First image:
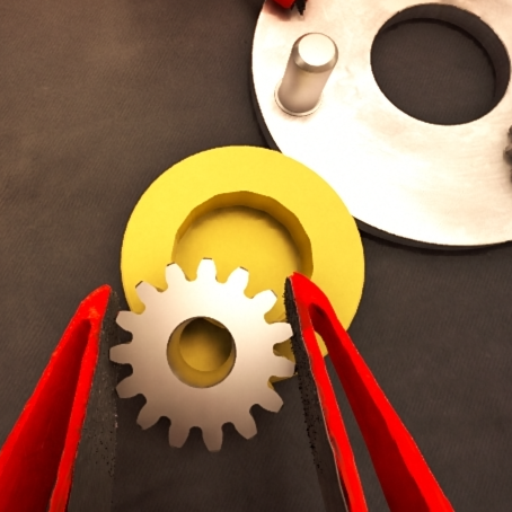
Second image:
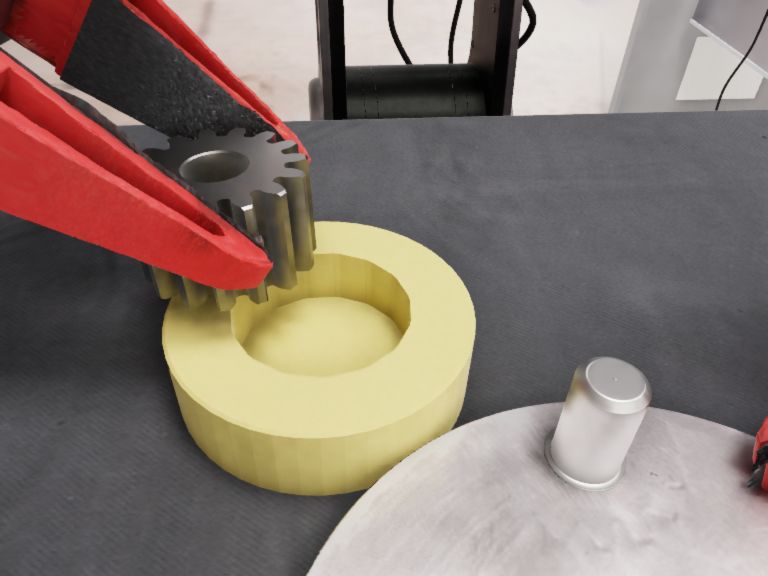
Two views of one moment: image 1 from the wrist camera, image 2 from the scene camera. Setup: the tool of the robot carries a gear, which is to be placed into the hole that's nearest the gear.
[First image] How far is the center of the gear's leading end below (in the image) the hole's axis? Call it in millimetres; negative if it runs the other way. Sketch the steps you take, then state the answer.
Lower end at [205, 343], hole at [241, 258]
Gap along the axis ≈ 3.3 mm
Pushed straight in, it lands at [205, 343]
Its miss has a component of 85.0 px down in the image
Scale that way ≈ 3.39 px/mm
Offset = 85.0 / 3.39 = 25.1 mm
Answer: 25.1
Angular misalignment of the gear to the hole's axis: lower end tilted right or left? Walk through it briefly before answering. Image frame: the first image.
Lower end at [205, 343]
20 mm back along its center line: [202, 349]
If it were straight, that would be at [206, 345]
The difference has a component of 3.7 px left
At about 4.23 px/mm, that's 3.7 / 4.23 = 0.9 mm
Its rear end leans asin(0.9 / 20) = 3° that way, so its lower end points right
Answer: right
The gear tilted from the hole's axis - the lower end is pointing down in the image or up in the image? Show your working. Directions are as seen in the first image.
Lower end at [205, 343]
20 mm back along its center line: [202, 349]
If it were straight, that would be at [206, 345]
The difference has a component of 3.9 px down in the image
At about 4.36 px/mm, that's 3.9 / 4.36 = 0.9 mm
Its rear end leans asin(0.9 / 20) = 3° that way, so its lower end points up in the image
Answer: up
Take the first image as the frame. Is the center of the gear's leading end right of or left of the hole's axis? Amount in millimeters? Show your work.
Lower end at [205, 343], hole at [241, 258]
Gap along the axis ≈ 3.3 mm
Pushed straight in, it lands at [205, 343]
Its miss has a component of 37.6 px left
Scale that way ≈ 3.37 px/mm
Offset = 37.6 / 3.37 = 11.2 mm
Answer: left, 11.2 mm
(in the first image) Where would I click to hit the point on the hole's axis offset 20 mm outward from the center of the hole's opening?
[248, 244]
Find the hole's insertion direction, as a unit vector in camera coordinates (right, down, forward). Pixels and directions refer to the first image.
[0.02, 0.21, 0.98]
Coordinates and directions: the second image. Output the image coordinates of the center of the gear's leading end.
[232, 258]
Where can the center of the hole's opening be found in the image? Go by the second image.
[321, 308]
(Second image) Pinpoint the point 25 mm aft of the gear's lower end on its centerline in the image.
[215, 169]
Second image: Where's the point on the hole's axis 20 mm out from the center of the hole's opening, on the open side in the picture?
[318, 241]
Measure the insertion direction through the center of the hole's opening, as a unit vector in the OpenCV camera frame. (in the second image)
[-0.03, 0.76, 0.66]
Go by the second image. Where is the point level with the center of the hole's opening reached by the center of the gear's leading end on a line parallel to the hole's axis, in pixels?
[234, 268]
